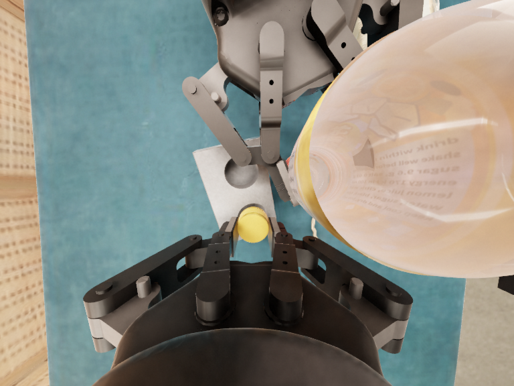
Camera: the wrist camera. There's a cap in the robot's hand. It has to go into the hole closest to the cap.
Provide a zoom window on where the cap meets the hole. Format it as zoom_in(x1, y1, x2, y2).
zoom_in(190, 160, 290, 260)
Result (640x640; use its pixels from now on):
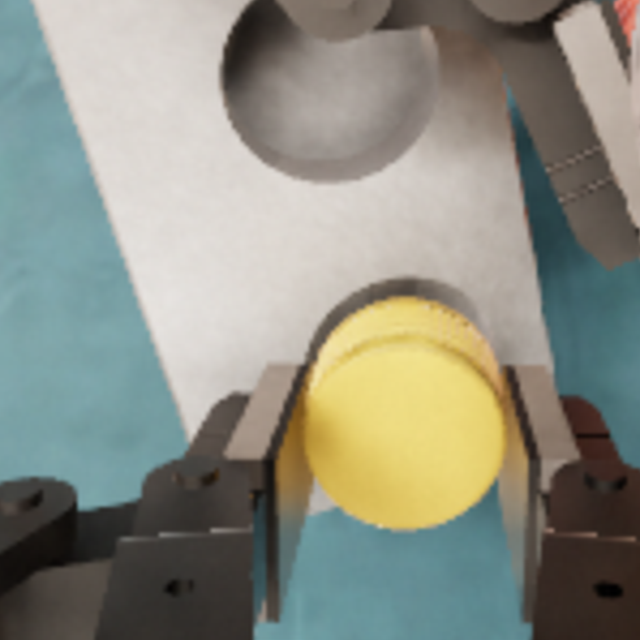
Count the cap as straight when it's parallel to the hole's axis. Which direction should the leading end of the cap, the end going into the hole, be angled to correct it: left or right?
left
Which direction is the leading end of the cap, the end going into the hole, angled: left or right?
right
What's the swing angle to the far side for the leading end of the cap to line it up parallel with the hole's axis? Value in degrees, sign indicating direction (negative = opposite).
-14
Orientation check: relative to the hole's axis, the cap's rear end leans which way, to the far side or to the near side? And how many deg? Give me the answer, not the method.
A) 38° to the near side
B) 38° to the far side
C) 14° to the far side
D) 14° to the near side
D
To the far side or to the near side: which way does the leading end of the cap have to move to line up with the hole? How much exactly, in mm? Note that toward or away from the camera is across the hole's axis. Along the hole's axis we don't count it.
far side, 0.3 mm
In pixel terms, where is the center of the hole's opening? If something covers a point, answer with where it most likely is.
(402, 365)
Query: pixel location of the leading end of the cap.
(406, 388)
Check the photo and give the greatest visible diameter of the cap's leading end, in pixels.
187 px
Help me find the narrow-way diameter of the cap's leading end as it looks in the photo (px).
177 px
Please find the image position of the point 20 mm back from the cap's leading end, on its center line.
(405, 436)
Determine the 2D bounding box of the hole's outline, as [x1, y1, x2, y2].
[304, 276, 495, 449]
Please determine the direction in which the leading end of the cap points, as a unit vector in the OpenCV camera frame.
[-0.01, -0.17, 0.99]
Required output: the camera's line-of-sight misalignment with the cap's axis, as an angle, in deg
20°
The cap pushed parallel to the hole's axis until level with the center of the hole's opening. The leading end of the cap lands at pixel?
(398, 365)
